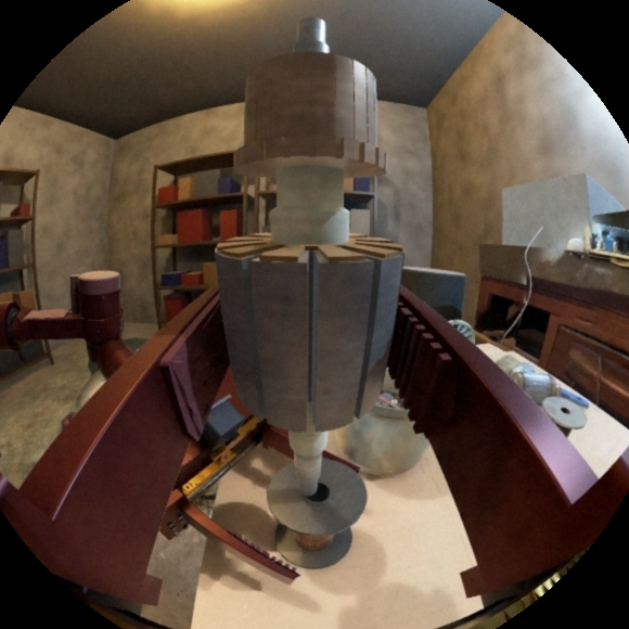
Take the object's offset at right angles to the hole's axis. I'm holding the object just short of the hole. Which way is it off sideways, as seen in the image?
Left.
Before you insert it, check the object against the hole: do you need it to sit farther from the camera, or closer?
Farther
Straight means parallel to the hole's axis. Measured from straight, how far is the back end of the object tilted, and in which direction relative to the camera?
10°, toward the camera
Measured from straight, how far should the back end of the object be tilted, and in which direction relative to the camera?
10°, away from the camera
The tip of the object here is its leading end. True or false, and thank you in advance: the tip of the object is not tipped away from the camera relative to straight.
False
